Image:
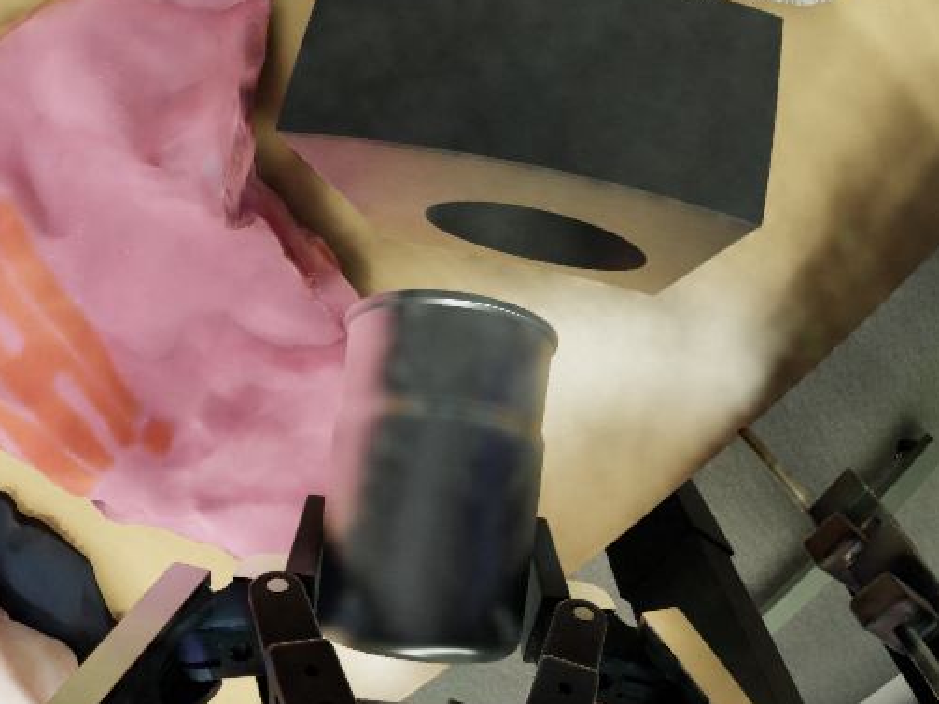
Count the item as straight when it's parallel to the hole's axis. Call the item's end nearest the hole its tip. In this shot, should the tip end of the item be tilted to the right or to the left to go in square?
It should be tilted to the right.
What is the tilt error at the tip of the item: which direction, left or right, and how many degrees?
Left, 6°
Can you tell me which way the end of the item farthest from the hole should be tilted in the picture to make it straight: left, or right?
Left
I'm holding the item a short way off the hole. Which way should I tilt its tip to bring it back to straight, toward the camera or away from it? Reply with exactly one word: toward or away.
toward
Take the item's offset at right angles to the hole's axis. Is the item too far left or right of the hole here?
left
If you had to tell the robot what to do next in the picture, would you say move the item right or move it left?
I'd say move it right.
